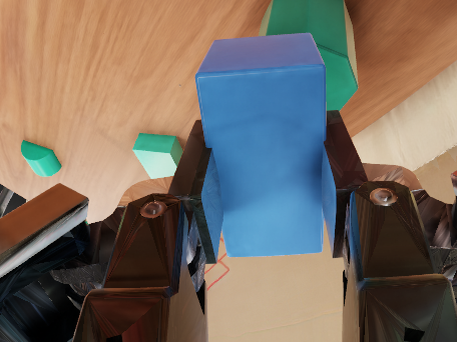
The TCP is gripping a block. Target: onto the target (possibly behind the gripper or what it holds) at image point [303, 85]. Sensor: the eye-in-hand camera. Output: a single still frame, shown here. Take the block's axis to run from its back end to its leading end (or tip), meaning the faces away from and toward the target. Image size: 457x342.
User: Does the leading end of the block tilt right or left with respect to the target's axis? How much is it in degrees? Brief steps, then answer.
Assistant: Leading end at (268, 125)
20 mm back along its center line: (269, 160)
If it were straight, that would be at (260, 178)
The difference has a component of 7.4 px right
At about 3.59 px/mm, that's 7.4 / 3.59 = 2.1 mm
Its back end leans asin(2.1 / 20) = 6° that way, so its leading end points left
Answer: 6° left
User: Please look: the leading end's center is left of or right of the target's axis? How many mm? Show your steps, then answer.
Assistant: Leading end at (268, 125), target at (303, 85)
Gap along the axis ≈ 19.3 mm
Pushed straight on, it lands at (275, 83)
Its miss has a component of 27.4 px left
Scale that way ≈ 2.8 px/mm
Offset = 27.4 / 2.8 = 9.8 mm
Answer: 9.8 mm left
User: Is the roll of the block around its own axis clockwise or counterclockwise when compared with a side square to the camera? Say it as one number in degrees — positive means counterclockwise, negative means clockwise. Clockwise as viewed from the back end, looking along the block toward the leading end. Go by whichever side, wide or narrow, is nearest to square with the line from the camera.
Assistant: 3
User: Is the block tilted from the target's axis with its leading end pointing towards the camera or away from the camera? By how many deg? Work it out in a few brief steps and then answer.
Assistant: If it were straight, the block would be seen about 51° from end-on
It's seen about 29° from end-on
Its back end leans 51 - 29 = 22° towards the camera, so its leading end points away from the camera
Answer: 22° away
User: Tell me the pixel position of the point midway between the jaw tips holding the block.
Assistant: (269, 144)
